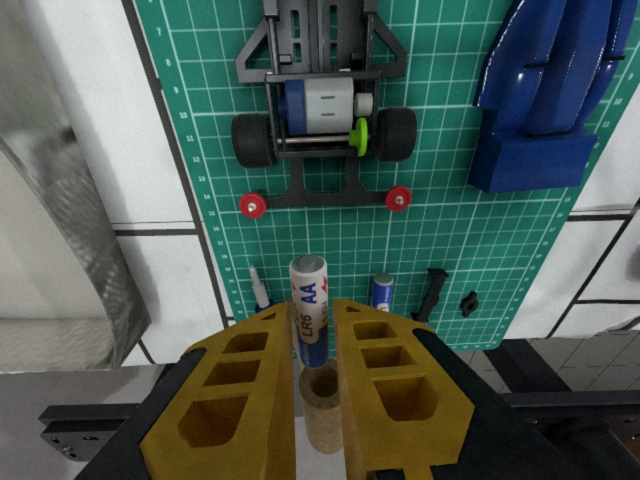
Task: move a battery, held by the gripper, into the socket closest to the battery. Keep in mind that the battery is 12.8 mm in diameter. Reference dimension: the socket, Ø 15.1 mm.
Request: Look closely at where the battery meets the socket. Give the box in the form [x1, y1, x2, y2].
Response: [190, 250, 390, 450]
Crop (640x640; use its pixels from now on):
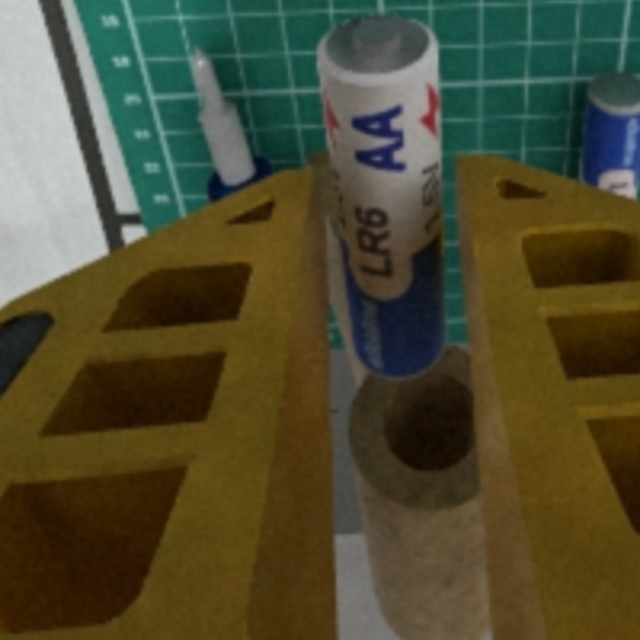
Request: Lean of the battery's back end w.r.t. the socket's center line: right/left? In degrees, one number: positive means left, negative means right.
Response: -1
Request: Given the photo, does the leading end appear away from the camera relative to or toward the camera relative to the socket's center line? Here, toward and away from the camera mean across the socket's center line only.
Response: Toward
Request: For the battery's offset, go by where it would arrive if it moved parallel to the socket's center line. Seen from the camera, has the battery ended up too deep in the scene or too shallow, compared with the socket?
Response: Too shallow
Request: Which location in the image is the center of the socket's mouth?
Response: x=430, y=419
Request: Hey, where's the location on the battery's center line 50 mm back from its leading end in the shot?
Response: x=376, y=36
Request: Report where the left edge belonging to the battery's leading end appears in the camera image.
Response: x=353, y=344
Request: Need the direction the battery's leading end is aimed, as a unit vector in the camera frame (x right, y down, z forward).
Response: [0.04, 0.87, 0.48]
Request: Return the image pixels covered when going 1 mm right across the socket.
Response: 6.5
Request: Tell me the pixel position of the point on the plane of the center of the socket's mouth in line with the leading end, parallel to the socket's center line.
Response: x=408, y=435
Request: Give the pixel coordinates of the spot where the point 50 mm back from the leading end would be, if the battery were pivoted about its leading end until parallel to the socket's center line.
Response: x=372, y=41
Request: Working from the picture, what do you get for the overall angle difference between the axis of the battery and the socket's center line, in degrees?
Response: 1°
